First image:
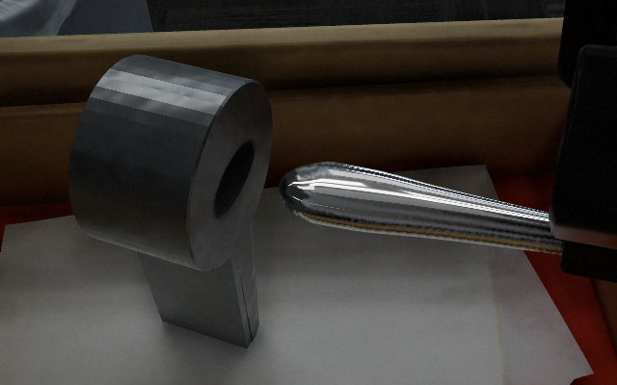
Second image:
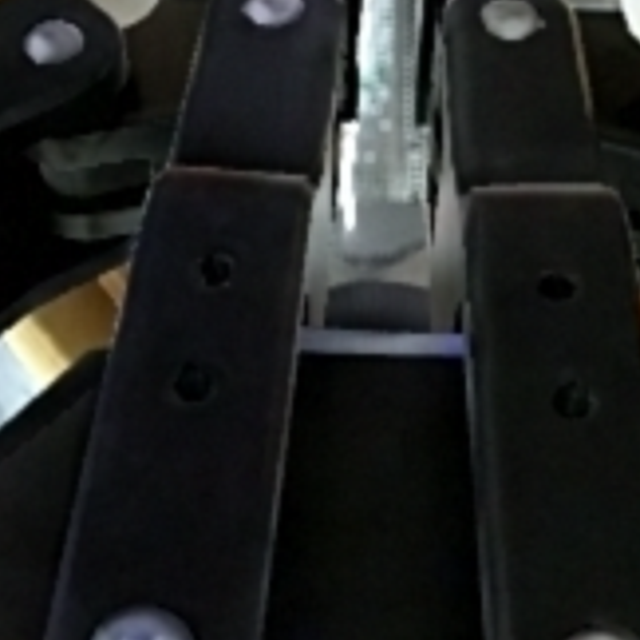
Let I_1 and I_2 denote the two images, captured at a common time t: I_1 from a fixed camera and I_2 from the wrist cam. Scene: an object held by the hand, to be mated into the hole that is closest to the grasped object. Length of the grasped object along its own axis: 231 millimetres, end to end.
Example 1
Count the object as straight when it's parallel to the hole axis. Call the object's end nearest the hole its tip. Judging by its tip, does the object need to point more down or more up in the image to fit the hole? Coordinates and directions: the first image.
up

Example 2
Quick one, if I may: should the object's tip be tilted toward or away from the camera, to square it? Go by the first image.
Toward

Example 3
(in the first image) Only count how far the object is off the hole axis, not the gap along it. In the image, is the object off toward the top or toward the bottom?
Top

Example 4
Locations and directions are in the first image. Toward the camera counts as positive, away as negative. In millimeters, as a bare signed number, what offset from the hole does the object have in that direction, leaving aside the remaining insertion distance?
-4

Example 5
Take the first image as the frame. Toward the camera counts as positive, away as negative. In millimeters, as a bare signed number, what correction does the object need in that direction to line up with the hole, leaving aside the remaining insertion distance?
4

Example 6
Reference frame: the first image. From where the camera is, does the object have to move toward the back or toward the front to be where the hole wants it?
front
